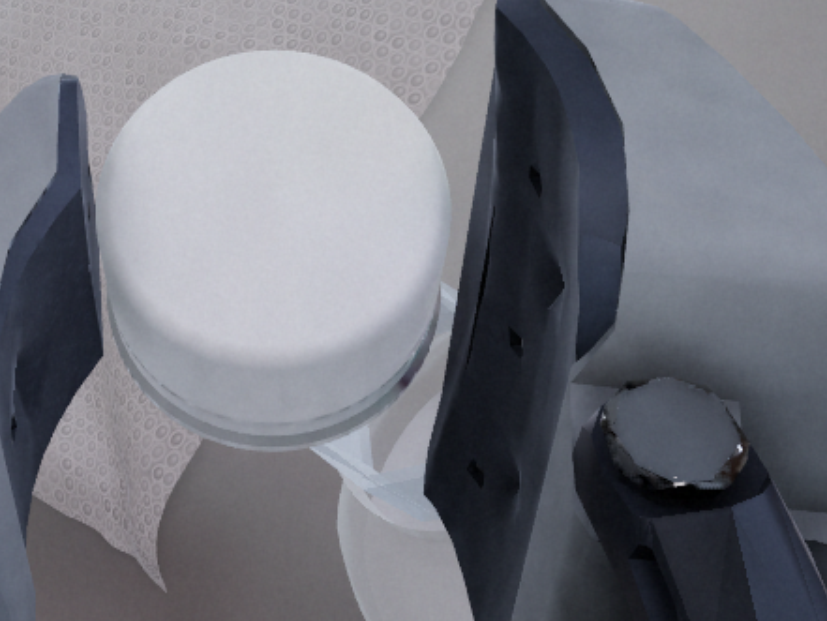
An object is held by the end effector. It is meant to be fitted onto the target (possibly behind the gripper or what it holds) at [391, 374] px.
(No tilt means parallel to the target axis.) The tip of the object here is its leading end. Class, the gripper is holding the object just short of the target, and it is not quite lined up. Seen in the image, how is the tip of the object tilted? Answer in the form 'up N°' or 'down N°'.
down 2°
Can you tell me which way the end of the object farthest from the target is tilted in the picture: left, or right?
Right
